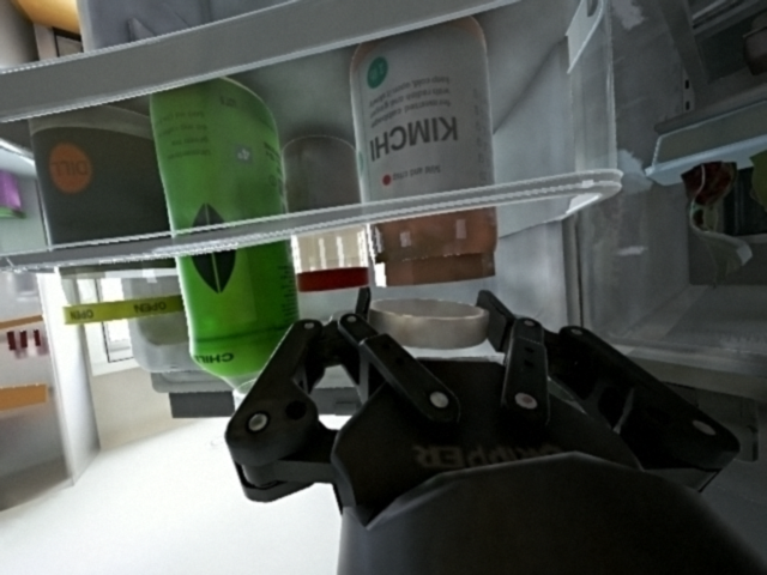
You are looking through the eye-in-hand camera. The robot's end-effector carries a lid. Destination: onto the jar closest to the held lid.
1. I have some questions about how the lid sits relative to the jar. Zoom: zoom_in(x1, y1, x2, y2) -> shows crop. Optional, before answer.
zoom_in(260, 170, 530, 440)
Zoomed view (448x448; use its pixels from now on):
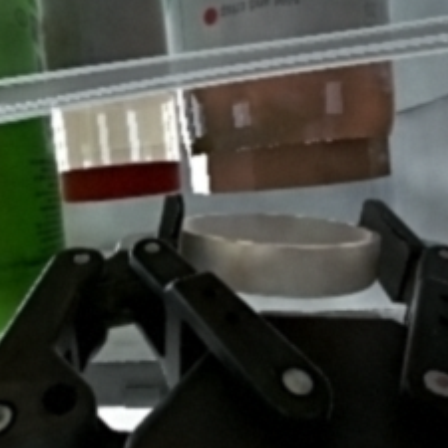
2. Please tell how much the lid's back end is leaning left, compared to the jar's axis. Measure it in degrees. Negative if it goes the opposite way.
7.8
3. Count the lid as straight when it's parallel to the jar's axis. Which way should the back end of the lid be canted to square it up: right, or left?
It should be canted right.
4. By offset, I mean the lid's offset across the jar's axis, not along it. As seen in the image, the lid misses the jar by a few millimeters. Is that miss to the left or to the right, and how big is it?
To the left, 6.1 mm
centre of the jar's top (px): (287, 183)
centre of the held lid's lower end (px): (274, 225)
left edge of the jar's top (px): (195, 191)
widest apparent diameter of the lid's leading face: 205 px
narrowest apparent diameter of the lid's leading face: 32 px
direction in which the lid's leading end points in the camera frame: [0.03, -1.00, -0.09]
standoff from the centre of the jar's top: 15.9 mm
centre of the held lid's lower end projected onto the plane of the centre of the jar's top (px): (270, 184)
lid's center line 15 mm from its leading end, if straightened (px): (277, 265)
